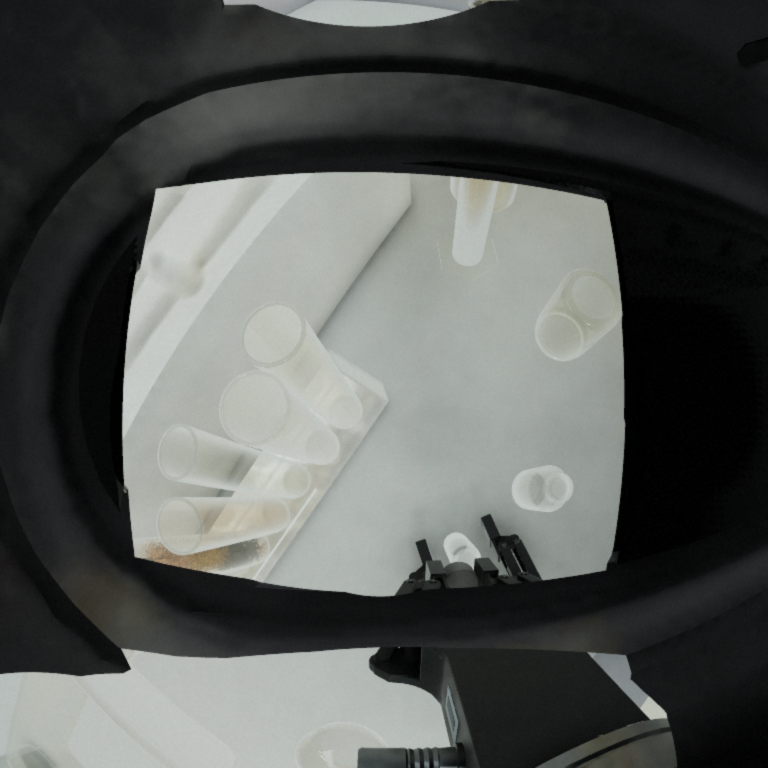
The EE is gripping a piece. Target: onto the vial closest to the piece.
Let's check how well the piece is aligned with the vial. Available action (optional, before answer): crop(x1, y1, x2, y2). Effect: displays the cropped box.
crop(400, 520, 500, 620)
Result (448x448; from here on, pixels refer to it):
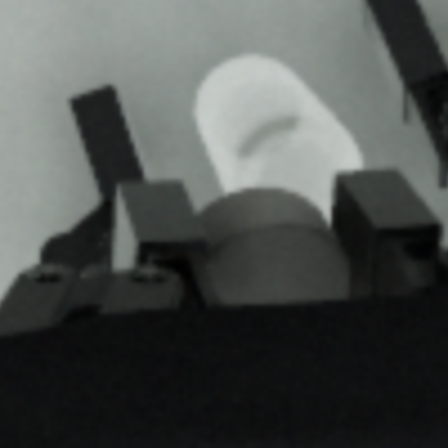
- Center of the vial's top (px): (304, 193)
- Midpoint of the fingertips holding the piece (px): (255, 243)
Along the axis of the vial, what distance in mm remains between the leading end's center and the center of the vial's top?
Unclear when looking along the axis: about 7 to 33 mm. A look from the side would settle it.
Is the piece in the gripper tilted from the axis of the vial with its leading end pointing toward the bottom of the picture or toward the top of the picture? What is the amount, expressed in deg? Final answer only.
13° up
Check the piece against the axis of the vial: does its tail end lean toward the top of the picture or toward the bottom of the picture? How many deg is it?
13° down
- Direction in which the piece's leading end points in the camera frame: [-0.01, 0.05, 1.00]
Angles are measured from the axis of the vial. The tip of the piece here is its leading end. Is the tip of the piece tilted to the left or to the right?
The tip is tilted to the left.
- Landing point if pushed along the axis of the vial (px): (233, 212)
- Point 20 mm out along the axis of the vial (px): (323, 222)
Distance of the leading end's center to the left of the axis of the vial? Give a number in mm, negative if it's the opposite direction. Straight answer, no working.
+10
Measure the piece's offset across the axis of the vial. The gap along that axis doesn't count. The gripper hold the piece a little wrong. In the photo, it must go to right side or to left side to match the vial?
Right side
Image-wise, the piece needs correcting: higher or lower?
Higher
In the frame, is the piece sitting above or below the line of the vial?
Below
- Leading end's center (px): (251, 257)
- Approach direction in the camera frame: [0.09, 0.27, 0.96]
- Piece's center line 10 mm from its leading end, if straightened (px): (259, 276)
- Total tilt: 14°
